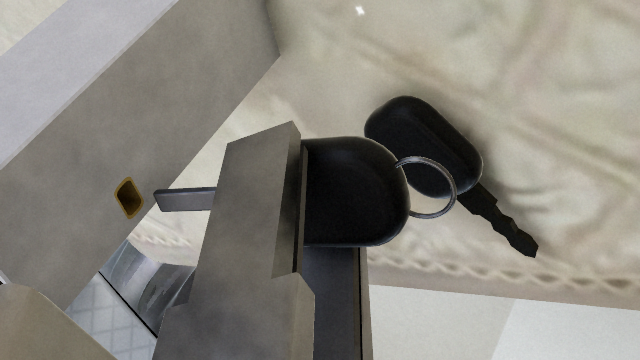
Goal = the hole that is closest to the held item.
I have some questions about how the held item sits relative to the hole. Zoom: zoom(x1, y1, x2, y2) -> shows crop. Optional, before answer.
zoom(60, 140, 220, 300)
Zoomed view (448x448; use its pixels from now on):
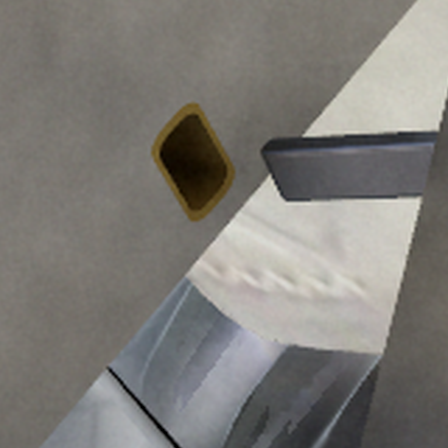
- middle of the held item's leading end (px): (274, 170)
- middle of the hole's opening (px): (194, 162)
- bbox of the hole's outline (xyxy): [160, 114, 227, 210]
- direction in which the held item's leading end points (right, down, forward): [-0.88, 0.05, 0.47]
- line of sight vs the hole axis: 48 deg
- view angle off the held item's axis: 49 deg
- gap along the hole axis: 4.3 mm
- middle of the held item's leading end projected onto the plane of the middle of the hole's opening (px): (239, 159)
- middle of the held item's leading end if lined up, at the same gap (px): (230, 174)

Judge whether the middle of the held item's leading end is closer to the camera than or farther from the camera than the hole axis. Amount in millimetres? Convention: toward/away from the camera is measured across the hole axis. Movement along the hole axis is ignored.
5.5 mm farther

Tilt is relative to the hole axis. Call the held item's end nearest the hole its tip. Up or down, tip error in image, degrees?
Down 16°

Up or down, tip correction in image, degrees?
Up 16°

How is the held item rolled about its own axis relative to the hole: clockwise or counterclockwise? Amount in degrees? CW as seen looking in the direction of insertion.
13 deg clockwise

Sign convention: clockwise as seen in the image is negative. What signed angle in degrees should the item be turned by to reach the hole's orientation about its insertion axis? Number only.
13
